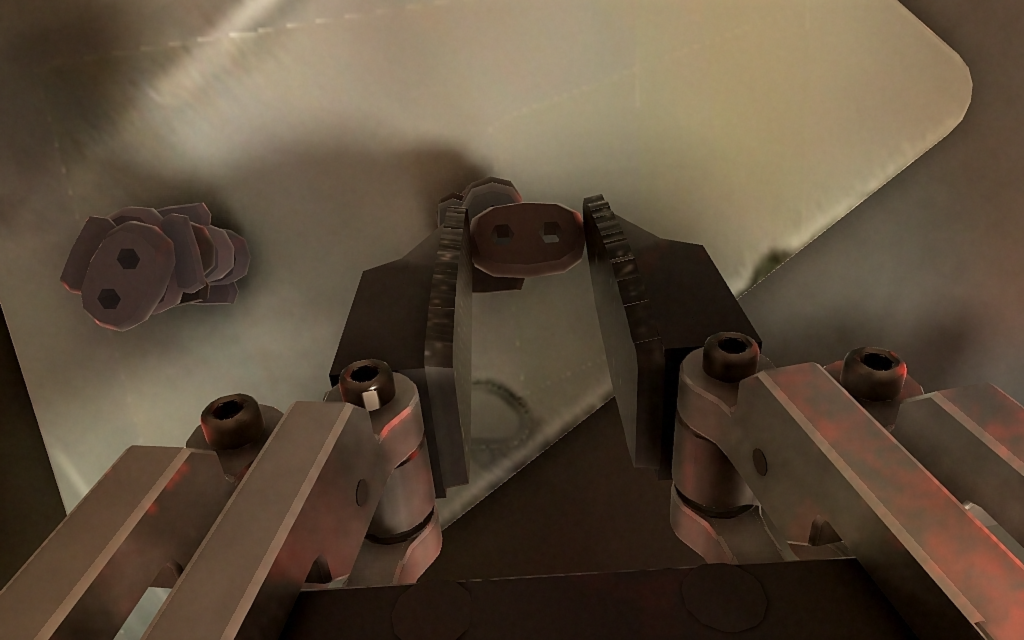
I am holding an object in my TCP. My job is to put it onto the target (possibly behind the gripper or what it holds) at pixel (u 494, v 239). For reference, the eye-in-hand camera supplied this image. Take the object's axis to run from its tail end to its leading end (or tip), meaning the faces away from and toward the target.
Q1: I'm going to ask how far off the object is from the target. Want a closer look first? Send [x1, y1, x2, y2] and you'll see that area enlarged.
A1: [390, 170, 630, 410]
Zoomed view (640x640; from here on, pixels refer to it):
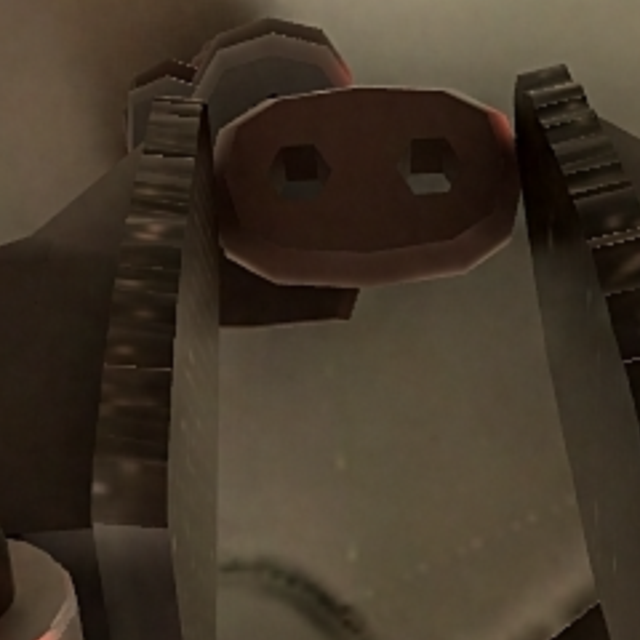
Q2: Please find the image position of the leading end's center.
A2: [365, 203]
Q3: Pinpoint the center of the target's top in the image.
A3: [277, 184]
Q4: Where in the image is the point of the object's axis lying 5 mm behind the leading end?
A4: [364, 179]
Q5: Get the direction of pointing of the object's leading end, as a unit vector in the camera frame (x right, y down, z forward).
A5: [0.04, 0.23, 0.97]
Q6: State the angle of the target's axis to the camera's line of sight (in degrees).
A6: 4.5°
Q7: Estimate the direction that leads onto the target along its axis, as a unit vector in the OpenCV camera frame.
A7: [0.00, -0.19, 0.98]
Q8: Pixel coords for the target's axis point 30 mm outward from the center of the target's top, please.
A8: [265, 221]
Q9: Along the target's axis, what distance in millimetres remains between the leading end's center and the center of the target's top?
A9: Can't tell exactly when looking along the axis: roughly 0 to 15 mm. A look from the side would settle it.
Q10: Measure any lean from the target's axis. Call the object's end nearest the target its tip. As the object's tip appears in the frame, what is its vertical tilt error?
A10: Tip tilted down
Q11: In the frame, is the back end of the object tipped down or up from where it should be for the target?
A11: up
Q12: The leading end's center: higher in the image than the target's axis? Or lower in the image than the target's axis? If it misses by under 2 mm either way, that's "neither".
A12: neither
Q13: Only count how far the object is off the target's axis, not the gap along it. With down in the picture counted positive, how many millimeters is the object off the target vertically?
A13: 1 mm
